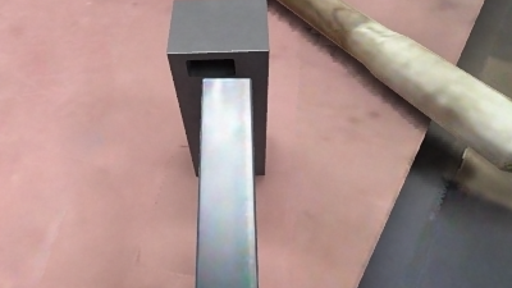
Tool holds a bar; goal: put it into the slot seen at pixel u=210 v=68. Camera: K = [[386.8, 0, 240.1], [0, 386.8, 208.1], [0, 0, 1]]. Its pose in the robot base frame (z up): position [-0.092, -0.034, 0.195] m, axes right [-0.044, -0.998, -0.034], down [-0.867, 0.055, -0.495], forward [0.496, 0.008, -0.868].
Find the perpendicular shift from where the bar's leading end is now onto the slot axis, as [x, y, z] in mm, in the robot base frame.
[0.3, 7.4, -3.7]
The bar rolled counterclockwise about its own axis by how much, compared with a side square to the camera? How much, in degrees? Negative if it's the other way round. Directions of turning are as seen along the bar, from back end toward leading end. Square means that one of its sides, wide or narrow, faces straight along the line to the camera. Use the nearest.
2
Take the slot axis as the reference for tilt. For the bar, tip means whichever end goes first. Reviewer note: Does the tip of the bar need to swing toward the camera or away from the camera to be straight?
The tip needs to swing 6° away from the camera.
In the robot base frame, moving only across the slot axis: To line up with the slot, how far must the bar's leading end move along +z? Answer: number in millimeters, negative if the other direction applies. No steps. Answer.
-3.7
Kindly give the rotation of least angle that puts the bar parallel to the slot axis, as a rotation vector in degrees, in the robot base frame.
[0, 6, 0]
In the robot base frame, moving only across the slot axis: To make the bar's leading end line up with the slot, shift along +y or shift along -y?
+y
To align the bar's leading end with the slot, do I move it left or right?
Left
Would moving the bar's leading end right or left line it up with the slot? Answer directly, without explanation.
Left
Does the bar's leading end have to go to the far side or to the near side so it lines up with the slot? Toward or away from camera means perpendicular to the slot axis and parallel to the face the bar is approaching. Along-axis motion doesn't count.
Far side
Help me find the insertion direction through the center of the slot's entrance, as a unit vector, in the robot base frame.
[1.00, -0.04, 0.00]
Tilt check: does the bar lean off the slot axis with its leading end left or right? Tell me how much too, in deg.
Left, 1°
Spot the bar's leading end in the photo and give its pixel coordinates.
(227, 83)
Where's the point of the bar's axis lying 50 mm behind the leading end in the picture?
(227, 196)
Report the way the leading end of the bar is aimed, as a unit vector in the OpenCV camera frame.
[-0.01, -0.91, 0.41]
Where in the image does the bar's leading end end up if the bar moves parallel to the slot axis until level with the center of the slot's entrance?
(227, 60)
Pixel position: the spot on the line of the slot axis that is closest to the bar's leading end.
(209, 91)
